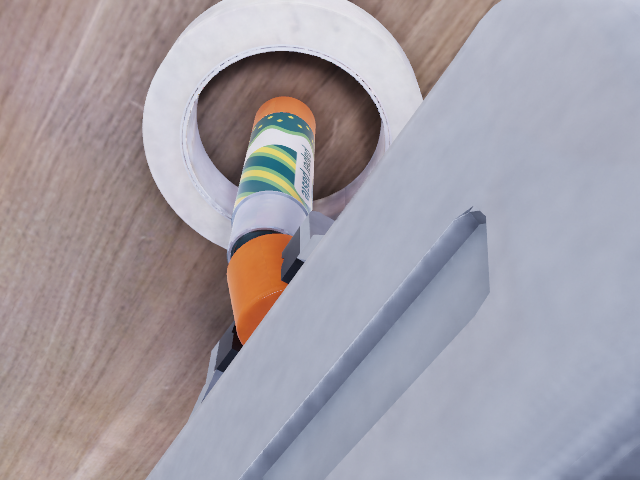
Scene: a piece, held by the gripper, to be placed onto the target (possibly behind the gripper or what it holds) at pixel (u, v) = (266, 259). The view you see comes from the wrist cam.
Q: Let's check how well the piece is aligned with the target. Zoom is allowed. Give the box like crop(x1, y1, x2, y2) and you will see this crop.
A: crop(230, 180, 380, 330)
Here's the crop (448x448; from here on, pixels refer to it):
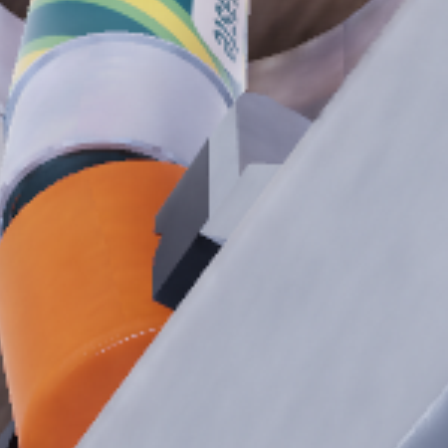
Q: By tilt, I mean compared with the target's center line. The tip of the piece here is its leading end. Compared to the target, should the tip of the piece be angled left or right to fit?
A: Right.
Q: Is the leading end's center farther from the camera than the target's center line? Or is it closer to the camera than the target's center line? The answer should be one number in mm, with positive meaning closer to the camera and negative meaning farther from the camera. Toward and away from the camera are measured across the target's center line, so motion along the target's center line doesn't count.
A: 0.8
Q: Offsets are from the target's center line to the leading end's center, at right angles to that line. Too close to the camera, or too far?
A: Too close.
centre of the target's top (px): (109, 238)
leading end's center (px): (124, 269)
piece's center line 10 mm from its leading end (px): (142, 334)
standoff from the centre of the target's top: 5.8 mm
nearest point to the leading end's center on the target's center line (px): (104, 273)
